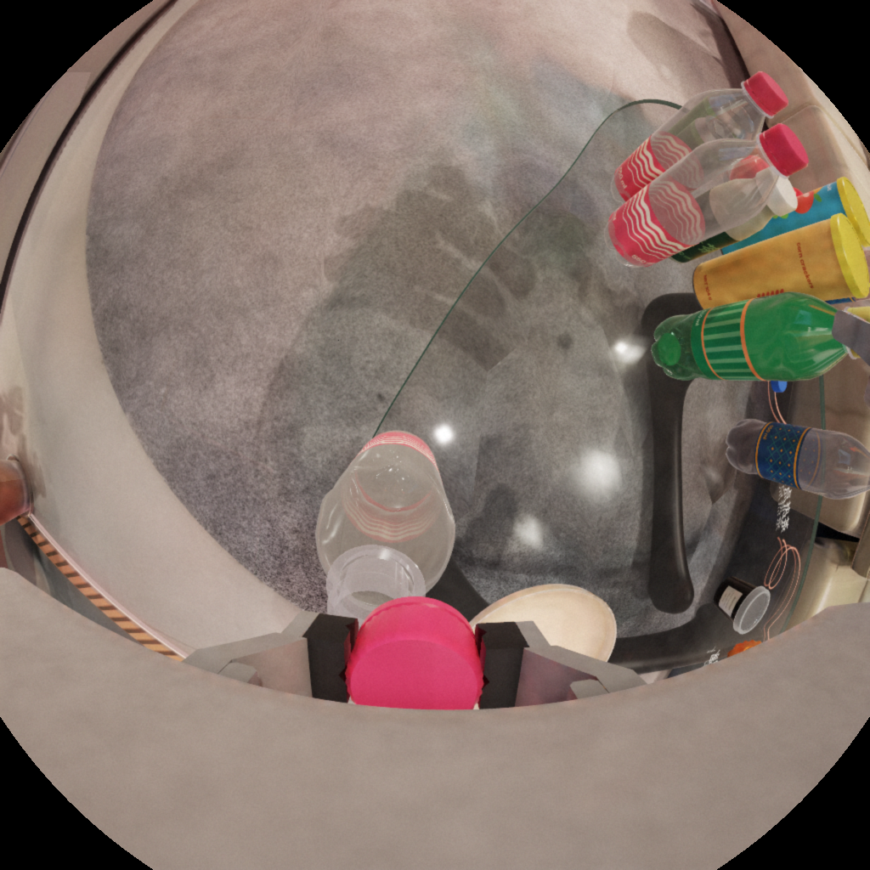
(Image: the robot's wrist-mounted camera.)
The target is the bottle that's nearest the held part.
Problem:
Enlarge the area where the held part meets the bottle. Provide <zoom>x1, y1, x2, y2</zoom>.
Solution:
<zoom>200, 490, 480, 770</zoom>
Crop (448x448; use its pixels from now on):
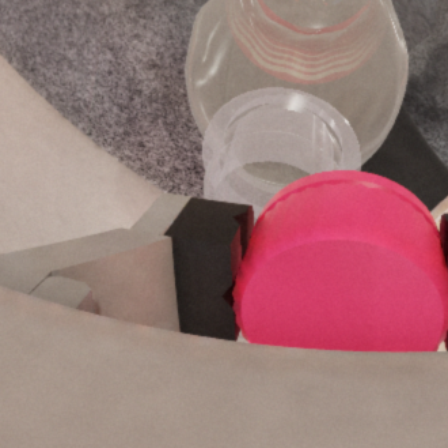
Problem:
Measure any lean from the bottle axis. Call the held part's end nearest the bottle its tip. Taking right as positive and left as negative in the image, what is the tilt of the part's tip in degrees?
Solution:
4°
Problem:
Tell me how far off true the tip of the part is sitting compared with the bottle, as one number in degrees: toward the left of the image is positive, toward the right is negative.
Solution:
-4°
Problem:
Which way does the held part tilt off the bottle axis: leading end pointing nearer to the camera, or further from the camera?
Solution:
further
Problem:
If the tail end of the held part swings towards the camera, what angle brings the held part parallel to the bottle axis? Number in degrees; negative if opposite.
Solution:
-11
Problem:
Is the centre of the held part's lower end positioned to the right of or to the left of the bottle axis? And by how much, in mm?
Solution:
12.9 mm right
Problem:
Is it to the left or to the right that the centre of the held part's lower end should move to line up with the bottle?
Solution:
left
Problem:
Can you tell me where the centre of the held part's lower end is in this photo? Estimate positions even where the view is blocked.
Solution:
(346, 254)
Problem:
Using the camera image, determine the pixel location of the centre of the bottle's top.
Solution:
(272, 210)
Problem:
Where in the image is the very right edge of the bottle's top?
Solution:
(344, 216)
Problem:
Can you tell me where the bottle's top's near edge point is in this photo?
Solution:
(274, 151)
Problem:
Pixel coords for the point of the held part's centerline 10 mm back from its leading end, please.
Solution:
(344, 286)
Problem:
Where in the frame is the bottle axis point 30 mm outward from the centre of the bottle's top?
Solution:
(254, 333)
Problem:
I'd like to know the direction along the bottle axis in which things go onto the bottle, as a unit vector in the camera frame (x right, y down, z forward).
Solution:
[-0.06, -0.13, 0.99]
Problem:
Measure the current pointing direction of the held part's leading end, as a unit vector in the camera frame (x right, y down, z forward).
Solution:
[-0.02, 0.07, 1.00]
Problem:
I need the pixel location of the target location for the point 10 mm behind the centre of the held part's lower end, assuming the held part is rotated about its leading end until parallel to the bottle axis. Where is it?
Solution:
(347, 295)
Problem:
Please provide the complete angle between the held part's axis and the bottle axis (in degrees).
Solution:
11
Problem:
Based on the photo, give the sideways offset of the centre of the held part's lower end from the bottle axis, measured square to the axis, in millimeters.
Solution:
12.9
